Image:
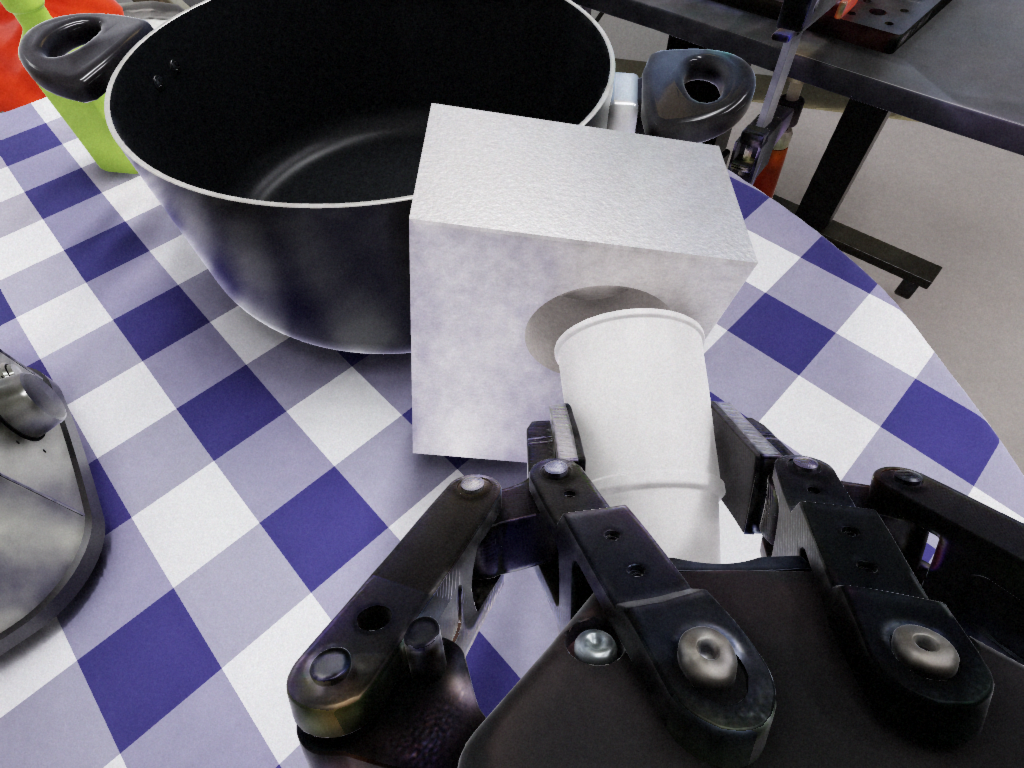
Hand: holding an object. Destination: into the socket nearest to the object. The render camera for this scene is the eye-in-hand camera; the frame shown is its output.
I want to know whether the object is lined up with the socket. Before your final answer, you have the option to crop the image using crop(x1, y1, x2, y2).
crop(440, 160, 870, 590)
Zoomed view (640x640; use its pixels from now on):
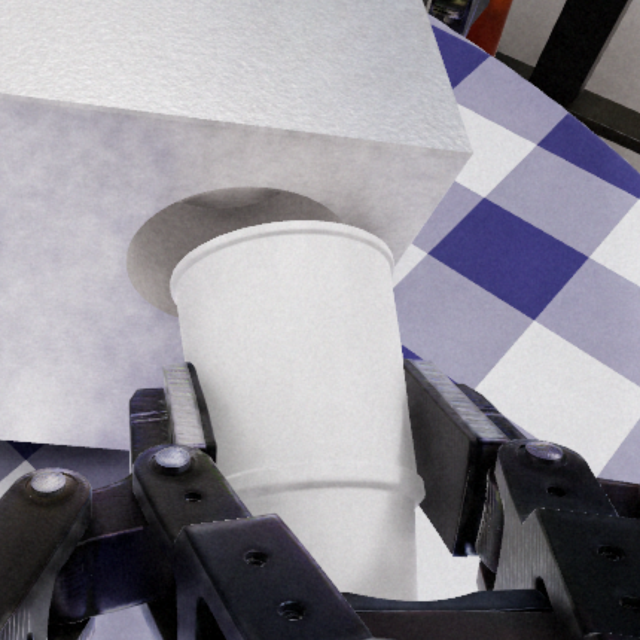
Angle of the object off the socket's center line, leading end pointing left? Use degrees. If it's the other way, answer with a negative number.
0
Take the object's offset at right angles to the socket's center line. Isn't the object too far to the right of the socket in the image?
Yes
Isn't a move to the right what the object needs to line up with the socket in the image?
No
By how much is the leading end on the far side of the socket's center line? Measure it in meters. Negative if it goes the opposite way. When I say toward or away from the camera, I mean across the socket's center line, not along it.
-0.0003
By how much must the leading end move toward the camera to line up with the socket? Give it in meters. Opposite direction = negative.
-0.0003
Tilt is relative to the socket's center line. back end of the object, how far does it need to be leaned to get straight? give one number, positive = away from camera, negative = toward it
-10°
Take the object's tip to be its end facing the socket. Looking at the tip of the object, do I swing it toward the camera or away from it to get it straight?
Away
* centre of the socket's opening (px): (237,263)
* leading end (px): (279,276)
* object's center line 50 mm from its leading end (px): (309,513)
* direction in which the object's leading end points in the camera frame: [-0.02, -0.91, 0.42]
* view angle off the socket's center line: 51 deg
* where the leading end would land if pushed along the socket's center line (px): (277,257)
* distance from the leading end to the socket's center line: 0.0085 m
